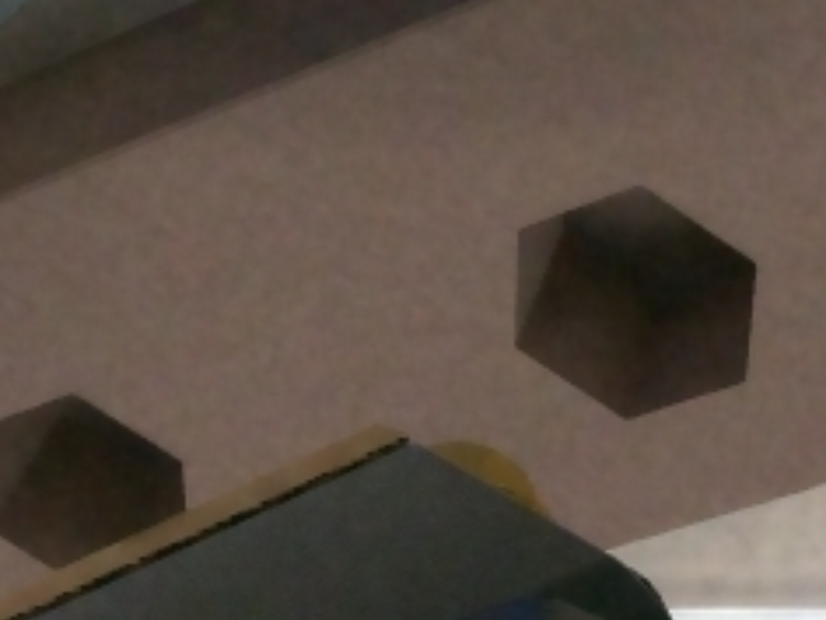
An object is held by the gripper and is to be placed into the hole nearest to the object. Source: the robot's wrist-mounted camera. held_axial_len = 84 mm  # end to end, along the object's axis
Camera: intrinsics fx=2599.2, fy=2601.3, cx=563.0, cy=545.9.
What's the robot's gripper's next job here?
Tilt the object's rear end 7 degrees left and 14 degrees to the far side, pivoting on its leading end. Move the object 8.9 mm right and 3.0 mm to the far side. Then push it straight in.

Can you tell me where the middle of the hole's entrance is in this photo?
(633, 306)

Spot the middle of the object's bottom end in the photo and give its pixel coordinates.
(459, 507)

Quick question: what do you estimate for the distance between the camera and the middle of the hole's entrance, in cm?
27.8 cm

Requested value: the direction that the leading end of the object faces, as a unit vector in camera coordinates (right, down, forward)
[0.01, -0.43, 0.90]

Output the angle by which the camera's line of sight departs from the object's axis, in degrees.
25 degrees

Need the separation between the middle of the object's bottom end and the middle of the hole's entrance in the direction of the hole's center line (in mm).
46.5 mm

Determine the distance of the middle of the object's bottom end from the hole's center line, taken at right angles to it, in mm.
9.4 mm
